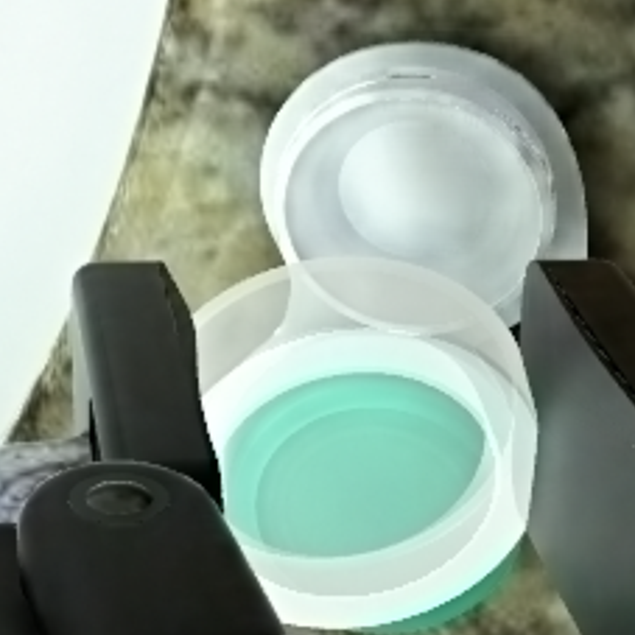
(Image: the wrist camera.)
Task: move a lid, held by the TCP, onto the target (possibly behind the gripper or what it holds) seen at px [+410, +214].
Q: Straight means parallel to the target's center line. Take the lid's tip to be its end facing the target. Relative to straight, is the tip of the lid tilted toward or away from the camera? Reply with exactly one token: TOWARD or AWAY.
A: TOWARD
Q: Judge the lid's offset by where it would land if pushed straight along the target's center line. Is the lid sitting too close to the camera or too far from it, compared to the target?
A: Too close
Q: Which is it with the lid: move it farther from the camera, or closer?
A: Move it farther from the camera, 1 mm.
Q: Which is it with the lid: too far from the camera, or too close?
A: Too close to the camera, 1 mm.
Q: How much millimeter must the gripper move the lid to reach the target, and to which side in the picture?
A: 3 mm to the right
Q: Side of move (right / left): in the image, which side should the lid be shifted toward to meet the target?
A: Right
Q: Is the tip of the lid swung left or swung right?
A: It's swung left.
